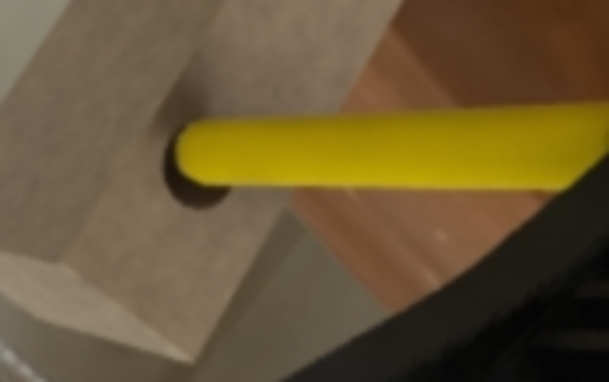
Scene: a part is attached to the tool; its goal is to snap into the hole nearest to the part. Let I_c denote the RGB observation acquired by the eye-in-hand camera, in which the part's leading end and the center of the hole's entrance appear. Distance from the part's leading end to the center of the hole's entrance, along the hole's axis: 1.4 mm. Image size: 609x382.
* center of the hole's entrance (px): (200, 165)
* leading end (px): (193, 151)
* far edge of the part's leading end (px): (217, 153)
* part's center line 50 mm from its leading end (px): (495, 152)
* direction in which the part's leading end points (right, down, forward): [-0.66, 0.01, 0.75]
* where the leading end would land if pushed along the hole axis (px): (187, 151)
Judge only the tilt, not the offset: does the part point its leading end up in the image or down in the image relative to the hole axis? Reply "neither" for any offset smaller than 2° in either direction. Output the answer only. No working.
down
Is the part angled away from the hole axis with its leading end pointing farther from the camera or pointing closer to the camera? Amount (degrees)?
closer, 3°
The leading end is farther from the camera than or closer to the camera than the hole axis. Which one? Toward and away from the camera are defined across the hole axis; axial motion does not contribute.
closer
